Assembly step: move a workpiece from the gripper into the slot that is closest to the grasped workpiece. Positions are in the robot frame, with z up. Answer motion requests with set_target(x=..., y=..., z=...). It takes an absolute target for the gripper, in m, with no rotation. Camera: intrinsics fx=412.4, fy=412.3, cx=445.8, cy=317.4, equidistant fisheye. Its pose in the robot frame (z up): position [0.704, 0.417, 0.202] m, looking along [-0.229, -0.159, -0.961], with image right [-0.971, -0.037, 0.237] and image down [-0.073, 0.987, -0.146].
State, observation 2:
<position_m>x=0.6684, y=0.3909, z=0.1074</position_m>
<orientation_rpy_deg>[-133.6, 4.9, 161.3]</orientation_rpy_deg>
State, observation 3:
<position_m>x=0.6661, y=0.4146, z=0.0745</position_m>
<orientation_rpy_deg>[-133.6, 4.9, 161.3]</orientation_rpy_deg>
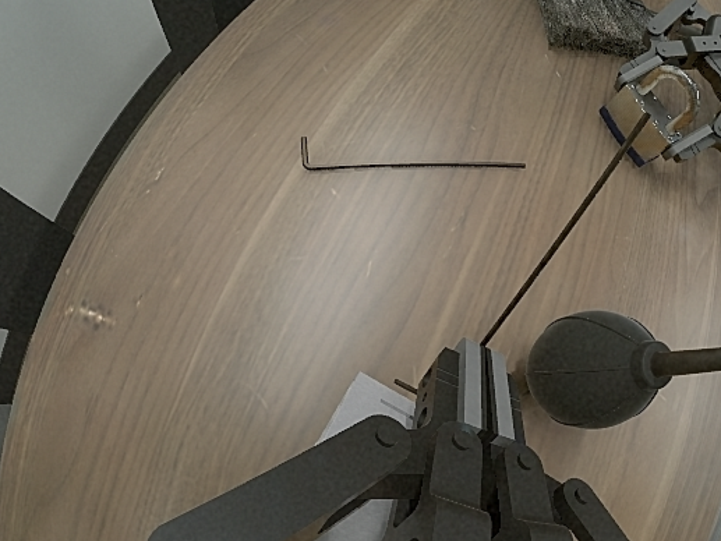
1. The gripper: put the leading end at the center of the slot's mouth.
set_target(x=0.6699, y=0.4217, z=0.0722)

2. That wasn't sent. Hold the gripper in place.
set_target(x=0.6661, y=0.4146, z=0.0745)

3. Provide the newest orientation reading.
[-133.6, 4.9, 161.3]
